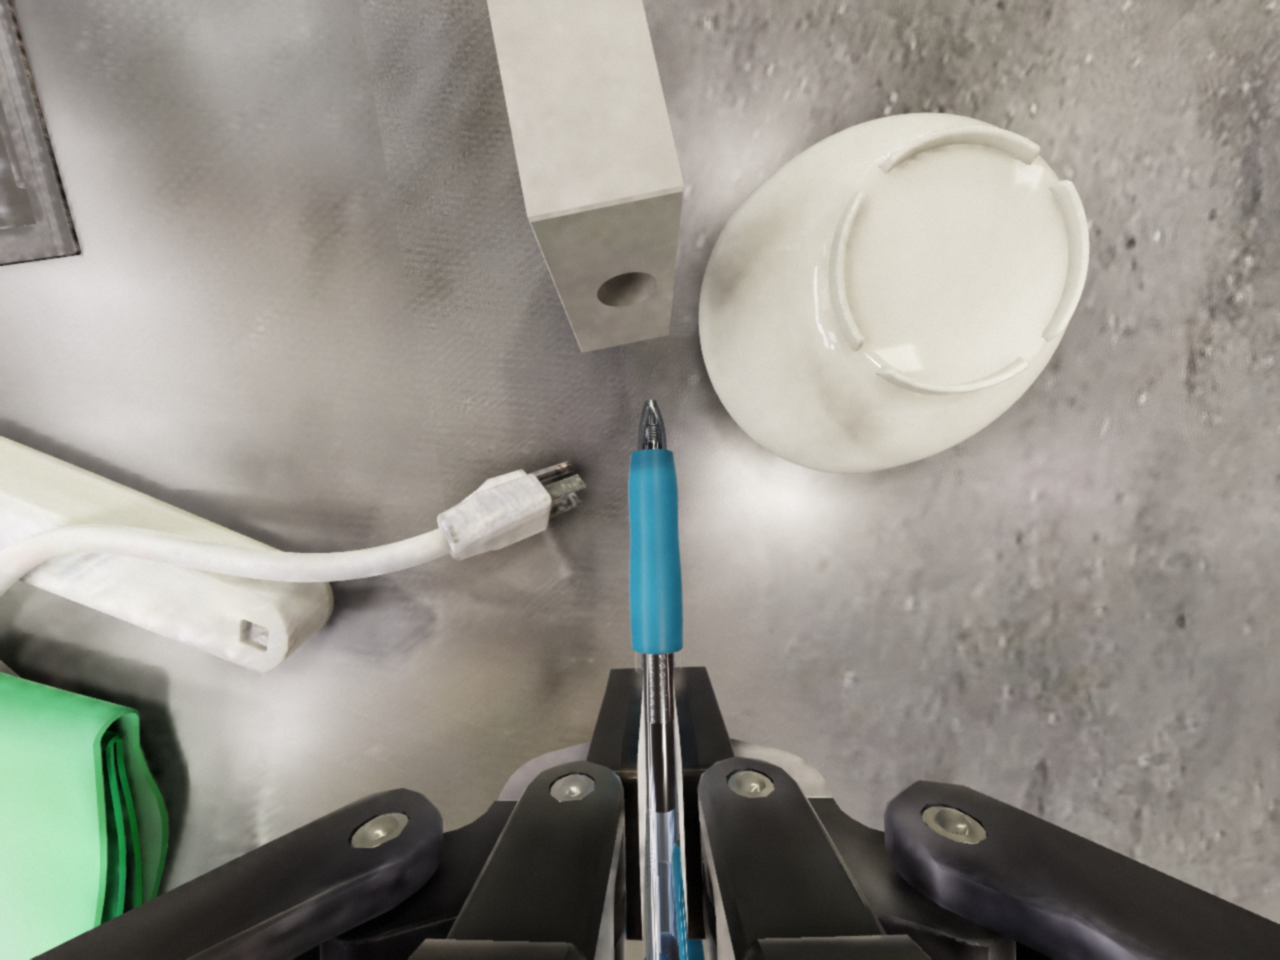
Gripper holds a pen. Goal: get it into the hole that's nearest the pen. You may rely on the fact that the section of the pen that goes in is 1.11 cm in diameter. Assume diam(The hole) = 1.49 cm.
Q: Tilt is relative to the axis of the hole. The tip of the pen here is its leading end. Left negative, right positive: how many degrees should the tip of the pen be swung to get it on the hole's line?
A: -10°

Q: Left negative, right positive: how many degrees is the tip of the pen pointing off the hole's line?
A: 10°

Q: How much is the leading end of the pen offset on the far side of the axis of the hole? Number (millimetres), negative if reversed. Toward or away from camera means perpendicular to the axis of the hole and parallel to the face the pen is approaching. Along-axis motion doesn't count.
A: -3.1

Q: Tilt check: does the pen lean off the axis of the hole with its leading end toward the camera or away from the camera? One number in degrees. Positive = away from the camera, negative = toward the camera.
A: 4

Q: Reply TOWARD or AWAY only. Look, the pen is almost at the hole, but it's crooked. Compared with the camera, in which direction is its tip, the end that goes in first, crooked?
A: AWAY

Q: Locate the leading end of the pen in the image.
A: (650, 401)

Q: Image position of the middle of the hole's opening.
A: (627, 290)

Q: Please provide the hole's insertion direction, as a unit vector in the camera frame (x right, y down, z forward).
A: [-0.20, -0.98, 0.10]

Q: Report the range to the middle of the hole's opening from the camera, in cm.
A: 11.6 cm

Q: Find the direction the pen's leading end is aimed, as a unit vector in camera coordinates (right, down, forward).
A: [-0.03, -0.99, 0.16]

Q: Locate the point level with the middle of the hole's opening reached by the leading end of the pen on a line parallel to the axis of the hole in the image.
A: (626, 283)
